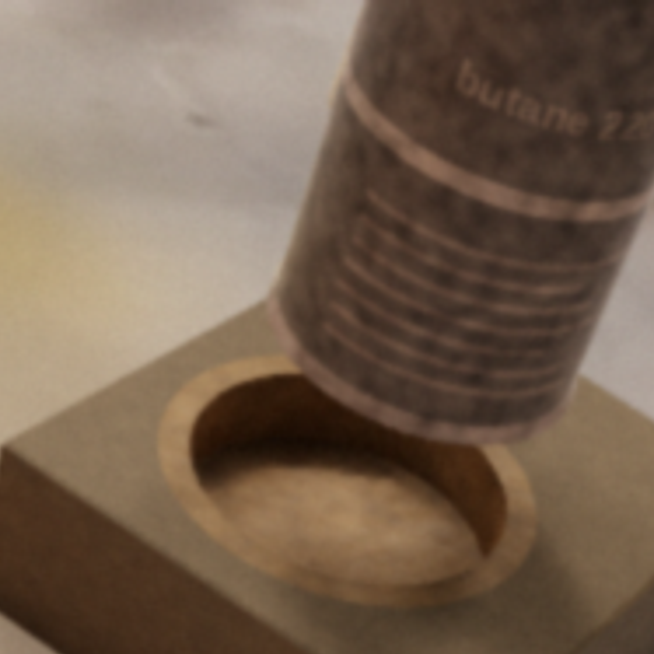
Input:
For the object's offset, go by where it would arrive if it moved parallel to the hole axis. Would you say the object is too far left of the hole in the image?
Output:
No
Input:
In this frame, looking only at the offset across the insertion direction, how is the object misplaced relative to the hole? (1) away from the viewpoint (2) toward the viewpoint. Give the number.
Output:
1
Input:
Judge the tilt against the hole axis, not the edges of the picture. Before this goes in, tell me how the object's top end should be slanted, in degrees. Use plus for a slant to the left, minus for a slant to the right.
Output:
+2°
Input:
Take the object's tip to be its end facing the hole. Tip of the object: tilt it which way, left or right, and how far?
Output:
2° to the right
